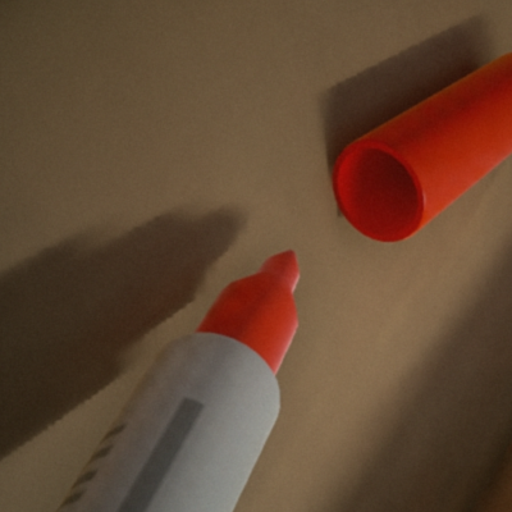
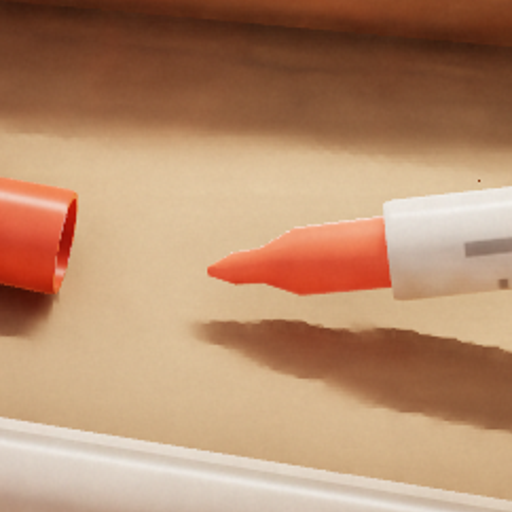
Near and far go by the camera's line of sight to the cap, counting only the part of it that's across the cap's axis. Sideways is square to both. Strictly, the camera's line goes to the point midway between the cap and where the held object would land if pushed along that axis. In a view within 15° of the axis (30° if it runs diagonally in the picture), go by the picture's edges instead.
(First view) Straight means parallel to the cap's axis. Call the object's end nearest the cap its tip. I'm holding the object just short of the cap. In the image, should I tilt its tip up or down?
Down
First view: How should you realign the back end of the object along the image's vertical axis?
Tilt it up
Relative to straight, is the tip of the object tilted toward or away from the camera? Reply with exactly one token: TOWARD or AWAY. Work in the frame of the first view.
AWAY
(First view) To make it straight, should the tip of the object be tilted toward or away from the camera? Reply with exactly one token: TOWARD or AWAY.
TOWARD
